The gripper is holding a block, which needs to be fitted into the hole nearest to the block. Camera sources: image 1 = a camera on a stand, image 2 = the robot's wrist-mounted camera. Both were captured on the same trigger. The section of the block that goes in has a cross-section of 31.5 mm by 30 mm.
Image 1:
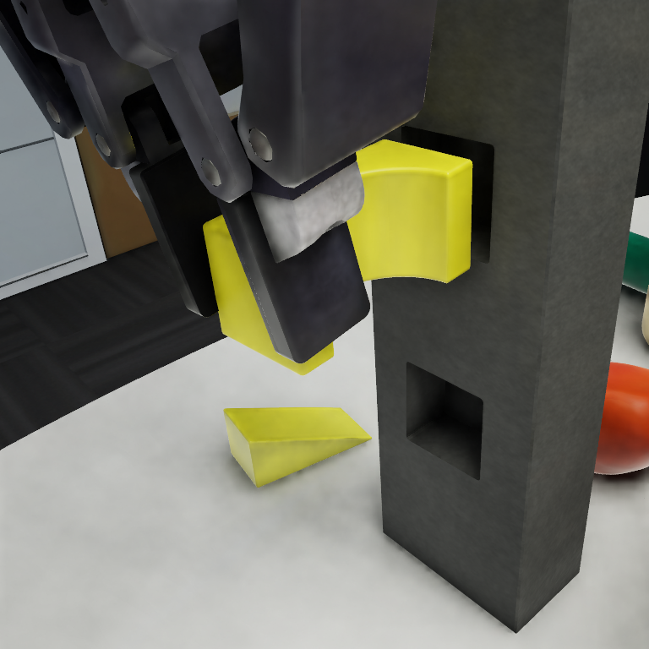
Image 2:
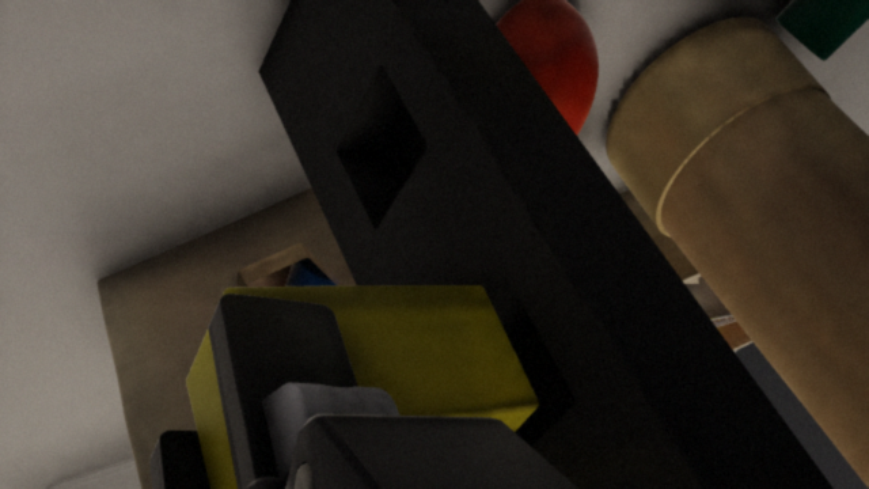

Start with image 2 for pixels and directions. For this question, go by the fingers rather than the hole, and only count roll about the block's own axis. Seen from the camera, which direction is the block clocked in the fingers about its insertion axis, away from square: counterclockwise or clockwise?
clockwise

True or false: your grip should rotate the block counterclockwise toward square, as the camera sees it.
True

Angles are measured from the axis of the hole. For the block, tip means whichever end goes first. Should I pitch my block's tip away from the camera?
Yes.

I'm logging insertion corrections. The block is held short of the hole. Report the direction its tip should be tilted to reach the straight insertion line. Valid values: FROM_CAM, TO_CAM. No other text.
FROM_CAM
